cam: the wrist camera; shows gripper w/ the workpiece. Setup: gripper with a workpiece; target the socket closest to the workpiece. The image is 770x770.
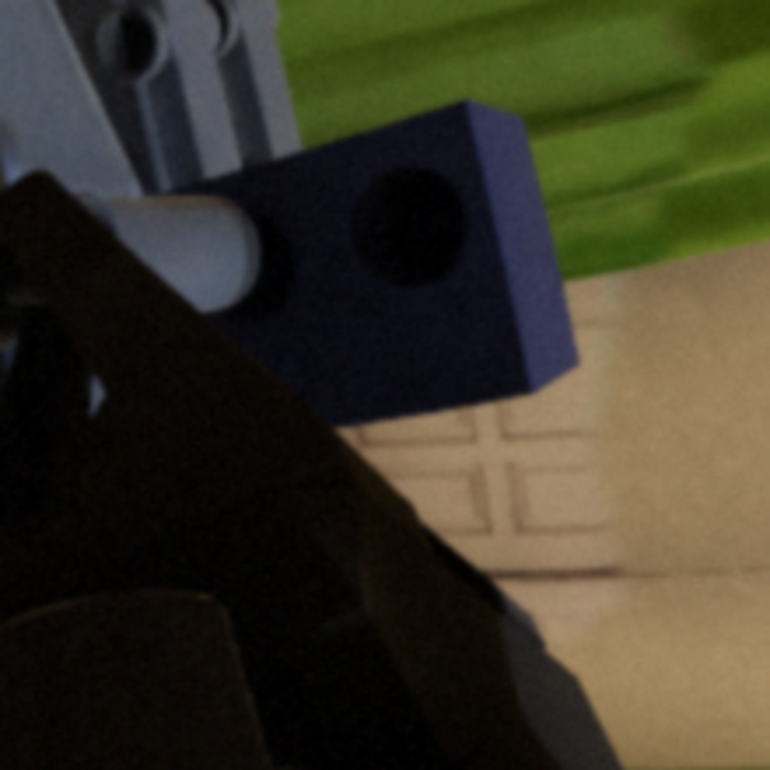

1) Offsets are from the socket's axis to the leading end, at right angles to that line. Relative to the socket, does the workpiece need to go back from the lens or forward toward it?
Back from the lens, 2 mm.
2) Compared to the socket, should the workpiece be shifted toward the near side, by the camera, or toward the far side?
Toward the far side, 2 mm.
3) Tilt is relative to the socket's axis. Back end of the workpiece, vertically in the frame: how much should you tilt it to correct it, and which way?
3°, up
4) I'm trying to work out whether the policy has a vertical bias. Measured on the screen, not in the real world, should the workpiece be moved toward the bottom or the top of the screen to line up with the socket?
Bottom
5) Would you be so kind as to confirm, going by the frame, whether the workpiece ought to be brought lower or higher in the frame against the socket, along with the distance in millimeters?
Lower, 3 mm
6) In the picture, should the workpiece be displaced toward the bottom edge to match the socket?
Yes
